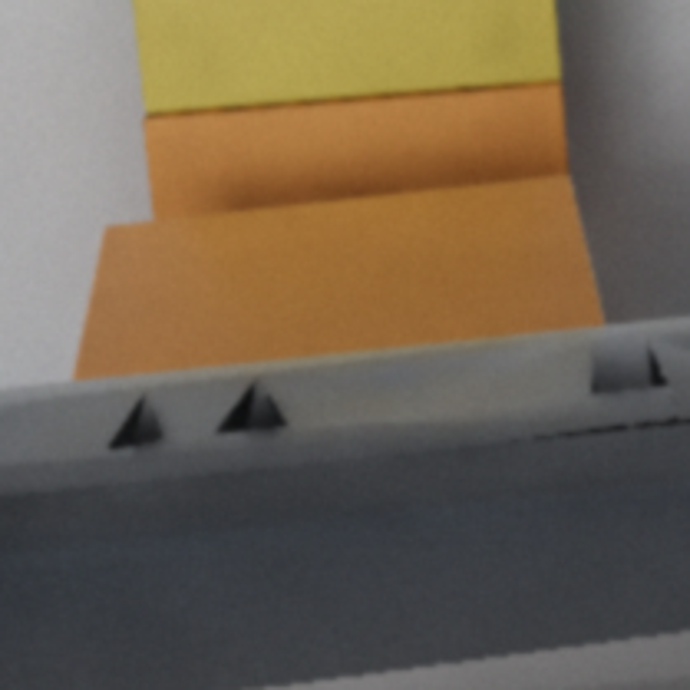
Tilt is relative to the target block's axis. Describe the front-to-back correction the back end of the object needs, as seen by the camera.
Leaning toward the camera
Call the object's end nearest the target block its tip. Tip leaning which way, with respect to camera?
Toward the camera.
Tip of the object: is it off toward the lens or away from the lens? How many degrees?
Toward the lens, 9°
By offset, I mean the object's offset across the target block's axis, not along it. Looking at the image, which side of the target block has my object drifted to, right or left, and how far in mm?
Right, 0.9 mm
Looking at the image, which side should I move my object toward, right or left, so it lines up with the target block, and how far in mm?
Left, 0.9 mm
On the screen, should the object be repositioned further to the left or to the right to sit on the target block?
It should be repositioned further to the left.
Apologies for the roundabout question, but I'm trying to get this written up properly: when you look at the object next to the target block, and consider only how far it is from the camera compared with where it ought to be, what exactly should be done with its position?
Move it closer to the camera
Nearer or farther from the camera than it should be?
farther
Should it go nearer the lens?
Yes
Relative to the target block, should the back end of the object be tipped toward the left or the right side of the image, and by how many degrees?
Toward the left side, 5 degrees
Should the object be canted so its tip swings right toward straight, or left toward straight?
Right
